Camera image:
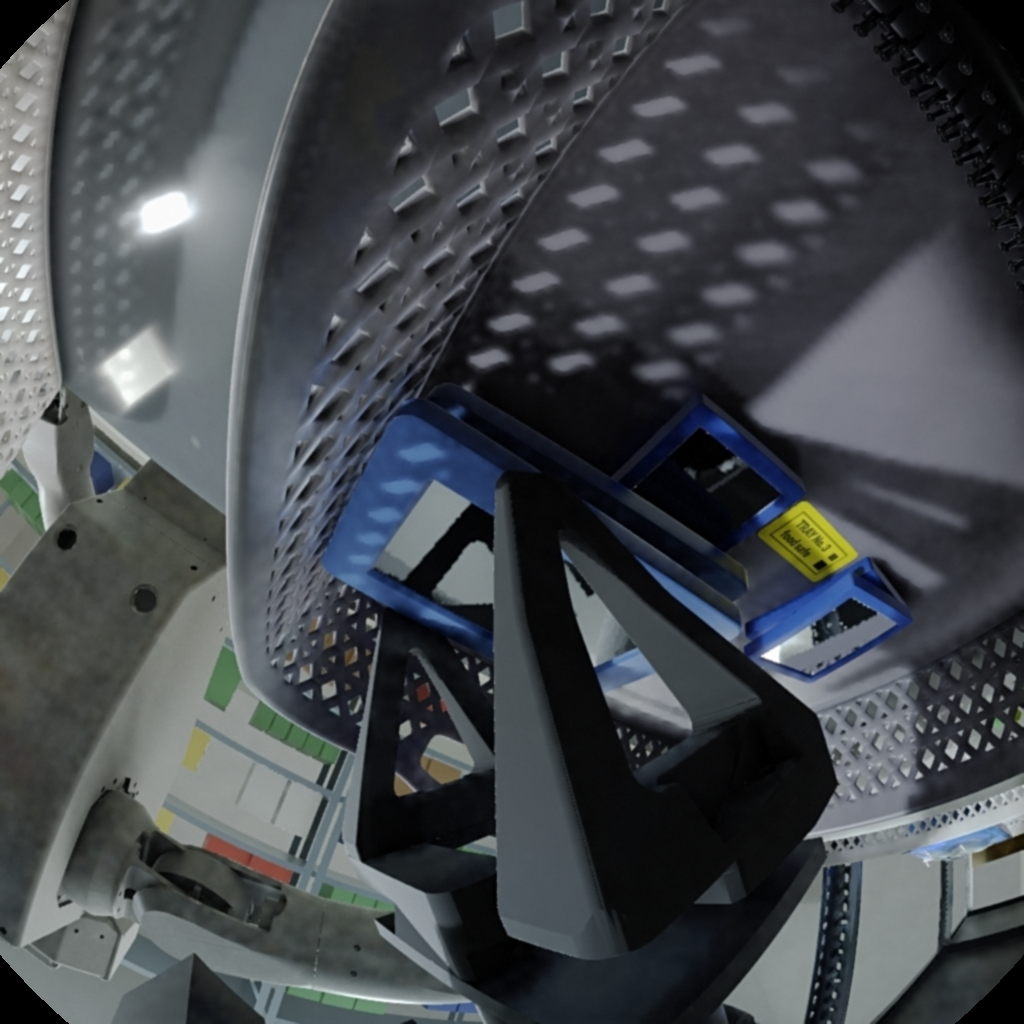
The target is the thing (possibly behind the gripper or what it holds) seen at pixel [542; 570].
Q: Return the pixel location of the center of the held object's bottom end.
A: [524, 584]
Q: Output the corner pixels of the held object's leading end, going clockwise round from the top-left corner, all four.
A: [411, 385], [748, 611], [584, 685], [326, 550]
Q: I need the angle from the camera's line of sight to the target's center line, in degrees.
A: 52 degrees
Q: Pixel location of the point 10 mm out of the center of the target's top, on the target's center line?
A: [536, 597]
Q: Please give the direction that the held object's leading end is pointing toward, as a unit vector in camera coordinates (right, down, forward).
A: [0.21, -0.69, 0.69]
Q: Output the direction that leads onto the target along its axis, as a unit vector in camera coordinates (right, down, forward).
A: [0.23, -0.69, 0.69]
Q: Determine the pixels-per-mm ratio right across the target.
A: 3.3
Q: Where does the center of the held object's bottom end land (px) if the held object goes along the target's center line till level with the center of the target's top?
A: [531, 559]
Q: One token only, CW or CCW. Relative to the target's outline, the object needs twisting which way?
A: CCW
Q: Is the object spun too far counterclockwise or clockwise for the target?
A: Clockwise
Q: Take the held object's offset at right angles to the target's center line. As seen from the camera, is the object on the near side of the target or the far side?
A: near
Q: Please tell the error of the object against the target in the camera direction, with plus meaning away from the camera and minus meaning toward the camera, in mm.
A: -3.8 mm
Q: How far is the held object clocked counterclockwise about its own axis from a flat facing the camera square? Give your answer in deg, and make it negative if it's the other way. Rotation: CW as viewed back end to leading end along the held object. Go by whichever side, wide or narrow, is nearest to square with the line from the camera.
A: -26
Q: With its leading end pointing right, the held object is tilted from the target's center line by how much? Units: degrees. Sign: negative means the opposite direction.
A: -1
